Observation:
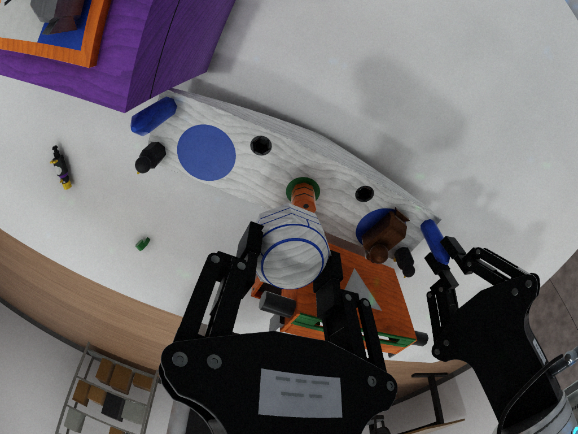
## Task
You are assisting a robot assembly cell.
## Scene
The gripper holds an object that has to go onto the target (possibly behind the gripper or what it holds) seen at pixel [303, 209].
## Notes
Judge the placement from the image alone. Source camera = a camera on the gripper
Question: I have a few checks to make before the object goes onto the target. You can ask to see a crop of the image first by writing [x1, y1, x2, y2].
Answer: [220, 140, 370, 290]
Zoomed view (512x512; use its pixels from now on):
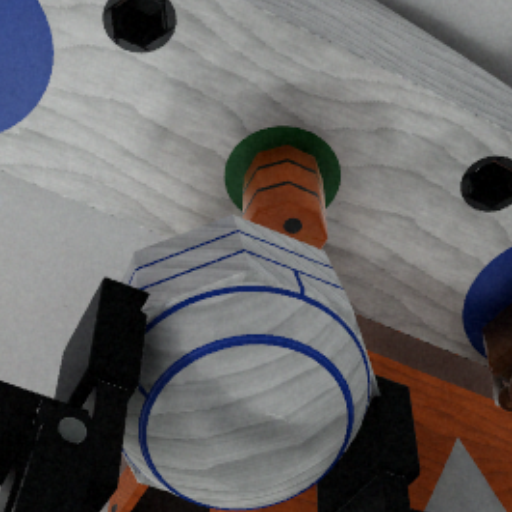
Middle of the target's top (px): [284, 237]
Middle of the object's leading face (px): [225, 333]
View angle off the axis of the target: 36°
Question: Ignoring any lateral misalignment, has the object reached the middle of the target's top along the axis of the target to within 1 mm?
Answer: No
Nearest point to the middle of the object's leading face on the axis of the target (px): [286, 347]
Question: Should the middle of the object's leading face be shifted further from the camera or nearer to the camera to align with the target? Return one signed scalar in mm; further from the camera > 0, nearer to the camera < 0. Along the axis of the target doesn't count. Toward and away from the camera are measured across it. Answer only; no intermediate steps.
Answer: 2.7
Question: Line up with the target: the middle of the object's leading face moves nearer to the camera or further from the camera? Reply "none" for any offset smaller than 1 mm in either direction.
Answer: Further
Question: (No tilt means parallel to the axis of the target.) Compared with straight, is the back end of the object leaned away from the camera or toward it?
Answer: Toward the camera
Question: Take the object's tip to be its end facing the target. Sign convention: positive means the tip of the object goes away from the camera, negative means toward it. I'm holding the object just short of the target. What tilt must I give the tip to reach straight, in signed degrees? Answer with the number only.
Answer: -12
